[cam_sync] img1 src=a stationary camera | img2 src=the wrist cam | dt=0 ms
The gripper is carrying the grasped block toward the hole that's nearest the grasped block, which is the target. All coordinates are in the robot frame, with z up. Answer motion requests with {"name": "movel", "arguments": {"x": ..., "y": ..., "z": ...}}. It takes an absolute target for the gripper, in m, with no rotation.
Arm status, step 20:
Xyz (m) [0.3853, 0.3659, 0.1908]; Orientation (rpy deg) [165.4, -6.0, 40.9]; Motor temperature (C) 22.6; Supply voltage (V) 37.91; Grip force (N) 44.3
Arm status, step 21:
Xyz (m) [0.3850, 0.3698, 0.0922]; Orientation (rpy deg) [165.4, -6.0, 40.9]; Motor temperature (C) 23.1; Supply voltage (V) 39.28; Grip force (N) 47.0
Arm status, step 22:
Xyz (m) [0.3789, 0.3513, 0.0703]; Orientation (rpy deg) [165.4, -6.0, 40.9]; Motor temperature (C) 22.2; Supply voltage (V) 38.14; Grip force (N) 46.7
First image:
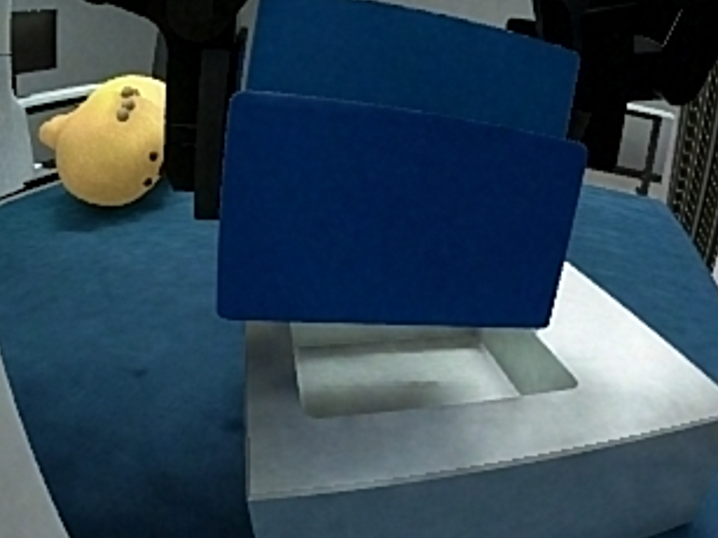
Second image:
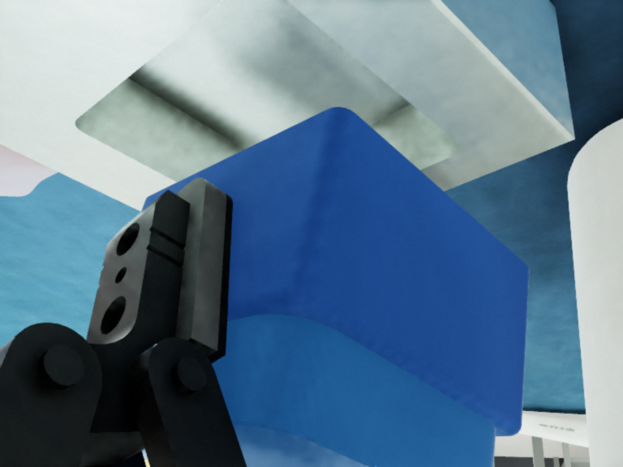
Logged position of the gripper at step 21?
[0.3850, 0.3698, 0.0922]
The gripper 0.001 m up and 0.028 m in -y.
{"name": "movel", "arguments": {"x": 0.3789, "y": 0.3233, "z": 0.0713}}
